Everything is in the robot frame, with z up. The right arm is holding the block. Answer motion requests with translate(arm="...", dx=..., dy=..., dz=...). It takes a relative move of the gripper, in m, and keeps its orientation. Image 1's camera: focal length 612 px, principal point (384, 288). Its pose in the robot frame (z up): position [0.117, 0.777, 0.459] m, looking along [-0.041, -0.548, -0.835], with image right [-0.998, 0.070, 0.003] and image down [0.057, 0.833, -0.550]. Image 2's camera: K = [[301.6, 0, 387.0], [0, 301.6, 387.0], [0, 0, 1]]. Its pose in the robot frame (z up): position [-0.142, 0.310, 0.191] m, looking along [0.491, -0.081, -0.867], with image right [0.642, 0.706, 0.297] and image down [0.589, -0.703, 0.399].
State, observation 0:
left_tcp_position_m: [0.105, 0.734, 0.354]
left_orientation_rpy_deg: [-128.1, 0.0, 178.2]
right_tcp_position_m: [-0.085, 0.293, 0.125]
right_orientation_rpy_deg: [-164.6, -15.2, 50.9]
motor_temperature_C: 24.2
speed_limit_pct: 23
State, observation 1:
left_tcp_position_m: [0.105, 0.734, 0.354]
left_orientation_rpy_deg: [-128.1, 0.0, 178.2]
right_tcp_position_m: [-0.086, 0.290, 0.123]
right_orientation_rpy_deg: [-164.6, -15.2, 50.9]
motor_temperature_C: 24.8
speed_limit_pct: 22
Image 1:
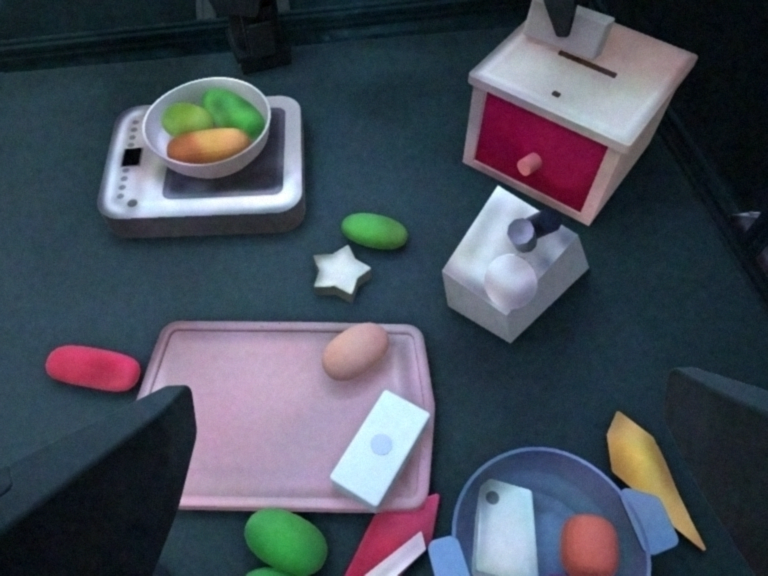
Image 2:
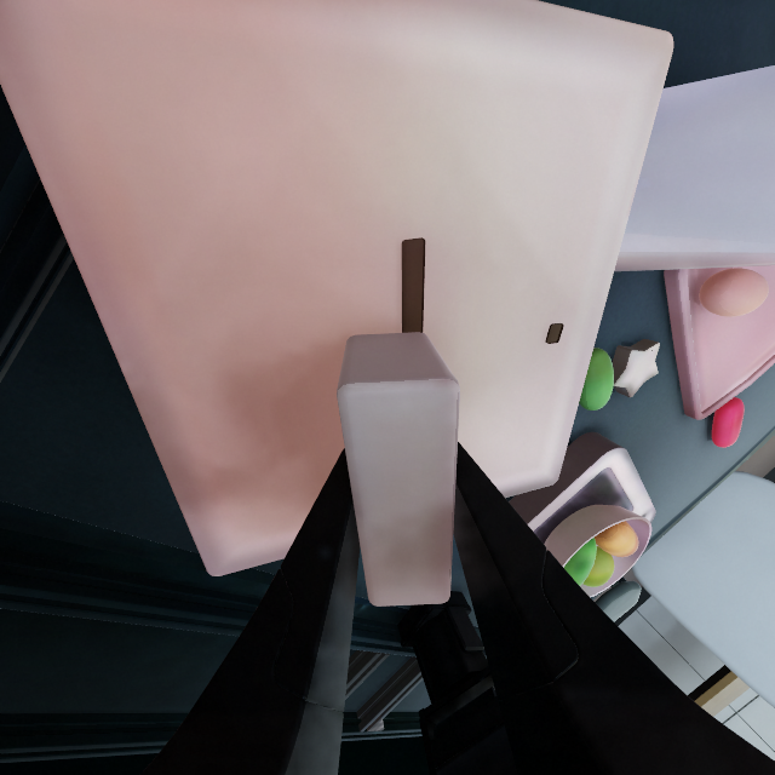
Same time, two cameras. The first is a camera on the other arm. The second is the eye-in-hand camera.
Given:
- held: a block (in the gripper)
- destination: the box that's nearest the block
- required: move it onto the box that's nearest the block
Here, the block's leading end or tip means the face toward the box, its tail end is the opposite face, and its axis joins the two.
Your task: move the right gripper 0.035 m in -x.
translate(arm="right", dx=-0.035, dy=0.000, dz=0.000)
